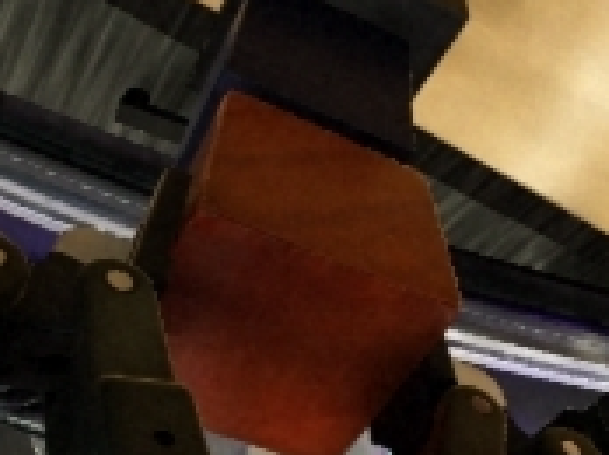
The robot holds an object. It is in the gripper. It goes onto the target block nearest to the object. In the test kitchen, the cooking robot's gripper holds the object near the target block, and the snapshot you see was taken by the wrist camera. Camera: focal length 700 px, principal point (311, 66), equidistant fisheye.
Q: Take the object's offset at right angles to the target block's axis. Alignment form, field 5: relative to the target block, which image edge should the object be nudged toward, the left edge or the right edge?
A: Left edge

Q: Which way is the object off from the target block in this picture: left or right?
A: right

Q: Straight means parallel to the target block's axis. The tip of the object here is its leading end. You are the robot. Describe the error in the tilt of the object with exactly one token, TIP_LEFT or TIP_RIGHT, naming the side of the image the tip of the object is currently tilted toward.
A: TIP_LEFT

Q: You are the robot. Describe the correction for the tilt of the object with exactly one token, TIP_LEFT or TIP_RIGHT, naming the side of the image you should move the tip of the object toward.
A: TIP_RIGHT

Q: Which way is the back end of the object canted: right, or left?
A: It's canted right.

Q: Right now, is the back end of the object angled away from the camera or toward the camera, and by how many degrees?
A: Toward the camera, 14 degrees
